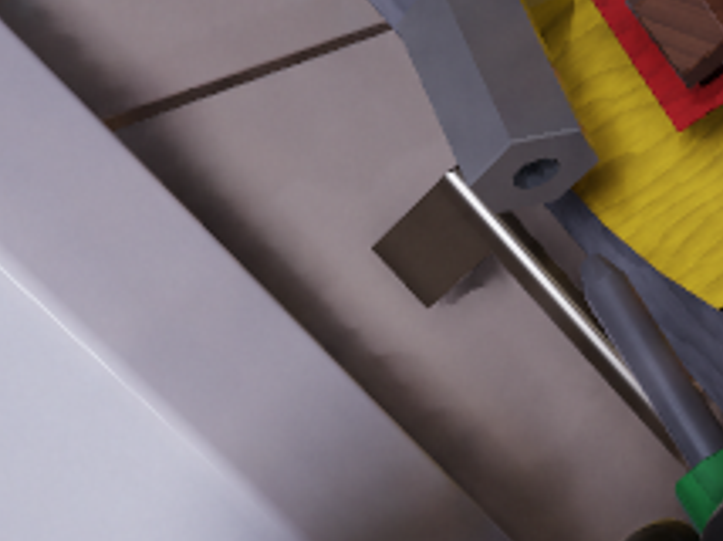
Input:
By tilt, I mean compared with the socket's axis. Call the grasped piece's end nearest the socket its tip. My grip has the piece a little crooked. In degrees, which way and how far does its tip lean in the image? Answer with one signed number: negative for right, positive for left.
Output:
7°
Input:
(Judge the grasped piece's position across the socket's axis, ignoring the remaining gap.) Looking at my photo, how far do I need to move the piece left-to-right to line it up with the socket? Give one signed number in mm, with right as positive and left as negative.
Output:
-1.9 mm
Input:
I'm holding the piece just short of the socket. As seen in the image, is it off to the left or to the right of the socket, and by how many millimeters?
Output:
To the right, 1.9 mm
